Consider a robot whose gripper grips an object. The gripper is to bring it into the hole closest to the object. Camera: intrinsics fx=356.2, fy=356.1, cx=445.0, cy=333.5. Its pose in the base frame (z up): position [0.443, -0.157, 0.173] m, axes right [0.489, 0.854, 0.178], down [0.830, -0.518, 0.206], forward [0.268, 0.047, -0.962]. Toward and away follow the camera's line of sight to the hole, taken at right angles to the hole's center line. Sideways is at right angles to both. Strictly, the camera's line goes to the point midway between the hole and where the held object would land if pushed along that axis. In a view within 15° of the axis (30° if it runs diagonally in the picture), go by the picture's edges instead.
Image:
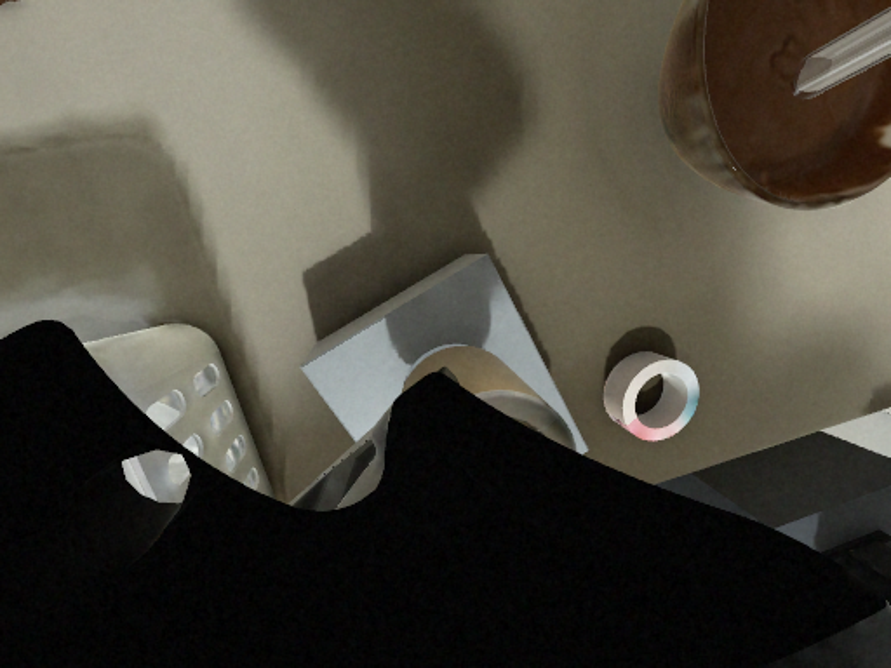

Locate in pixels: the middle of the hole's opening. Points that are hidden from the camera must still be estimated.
(453, 393)
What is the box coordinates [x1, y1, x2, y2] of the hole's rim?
[402, 344, 501, 440]
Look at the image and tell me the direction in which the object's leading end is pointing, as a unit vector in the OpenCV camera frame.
[-0.15, -0.21, 0.97]
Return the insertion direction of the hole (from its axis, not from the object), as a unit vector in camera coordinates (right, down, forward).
[-0.18, -0.21, 0.96]
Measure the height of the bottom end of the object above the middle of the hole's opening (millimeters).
26.2
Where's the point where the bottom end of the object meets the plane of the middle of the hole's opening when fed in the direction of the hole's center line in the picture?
(446, 378)
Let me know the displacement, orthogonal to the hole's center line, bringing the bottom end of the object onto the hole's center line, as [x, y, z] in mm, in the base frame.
[7.2, -0.6, 0.0]
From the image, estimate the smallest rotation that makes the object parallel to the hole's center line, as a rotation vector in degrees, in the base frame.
[-2, 1, 0]
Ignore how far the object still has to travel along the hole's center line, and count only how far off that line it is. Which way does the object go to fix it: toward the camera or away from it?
Away from the camera, 7.2 mm.
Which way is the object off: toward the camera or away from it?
Toward the camera, 7.2 mm.
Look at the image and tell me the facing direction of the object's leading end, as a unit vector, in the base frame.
[0.01, 0.03, -1.00]
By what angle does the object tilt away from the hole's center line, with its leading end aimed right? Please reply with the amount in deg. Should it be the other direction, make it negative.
+1.6
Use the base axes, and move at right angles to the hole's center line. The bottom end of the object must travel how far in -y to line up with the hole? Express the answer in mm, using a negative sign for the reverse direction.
+0.6
